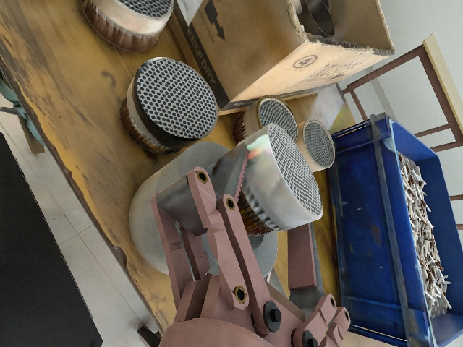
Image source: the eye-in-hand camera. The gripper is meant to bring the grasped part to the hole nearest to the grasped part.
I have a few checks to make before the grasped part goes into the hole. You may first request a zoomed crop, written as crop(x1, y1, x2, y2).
crop(150, 130, 340, 320)
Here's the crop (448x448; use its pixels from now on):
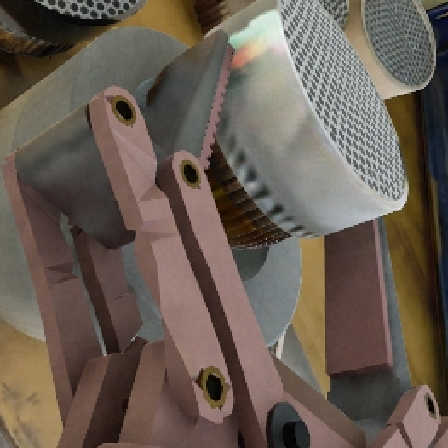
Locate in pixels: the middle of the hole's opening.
(206, 172)
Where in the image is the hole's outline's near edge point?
(144, 205)
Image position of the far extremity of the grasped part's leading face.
(252, 134)
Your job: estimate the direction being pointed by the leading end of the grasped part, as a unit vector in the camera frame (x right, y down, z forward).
[-0.76, 0.43, 0.50]
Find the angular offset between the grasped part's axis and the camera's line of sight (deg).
60°
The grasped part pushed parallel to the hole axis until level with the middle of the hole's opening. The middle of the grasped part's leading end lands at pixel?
(208, 156)
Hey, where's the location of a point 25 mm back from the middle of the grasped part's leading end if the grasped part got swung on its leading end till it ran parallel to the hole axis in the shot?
(267, 125)
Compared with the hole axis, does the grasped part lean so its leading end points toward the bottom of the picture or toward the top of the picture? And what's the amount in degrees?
Up, 1°
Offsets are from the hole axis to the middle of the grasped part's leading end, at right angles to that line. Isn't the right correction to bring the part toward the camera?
Yes
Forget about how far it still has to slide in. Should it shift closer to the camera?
Yes
